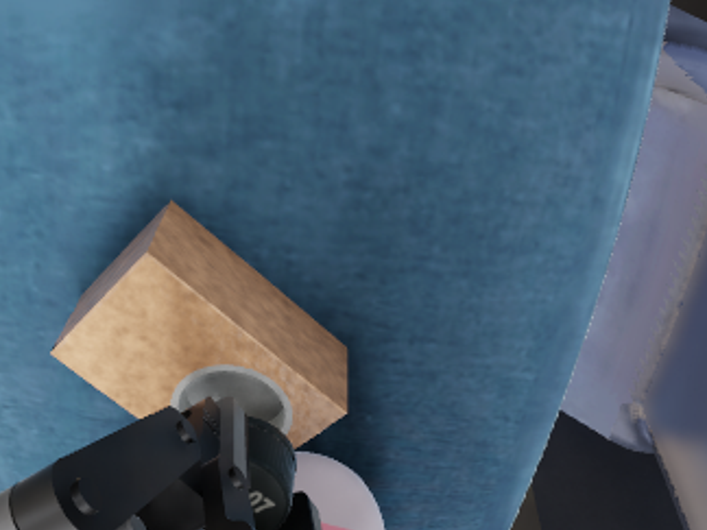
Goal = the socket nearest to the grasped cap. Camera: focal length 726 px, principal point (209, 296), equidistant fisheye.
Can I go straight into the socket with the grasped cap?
Not yet. Tilt the grasped cap's tail end 9 degrees further from the camera, pivoting on its leading end. Shift the grasped cap 5.7 mm to the left and 1.3 mm further from the camera. Then guide it straight in.
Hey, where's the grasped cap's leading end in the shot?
(242, 460)
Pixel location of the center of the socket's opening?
(231, 413)
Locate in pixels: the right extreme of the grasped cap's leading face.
(295, 470)
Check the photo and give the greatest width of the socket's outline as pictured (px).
108
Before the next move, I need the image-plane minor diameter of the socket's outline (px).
79
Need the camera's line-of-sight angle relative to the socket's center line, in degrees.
42
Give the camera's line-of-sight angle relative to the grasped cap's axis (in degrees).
37
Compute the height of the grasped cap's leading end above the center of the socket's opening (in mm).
20.2
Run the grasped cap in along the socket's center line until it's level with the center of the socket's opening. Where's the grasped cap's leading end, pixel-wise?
(250, 413)
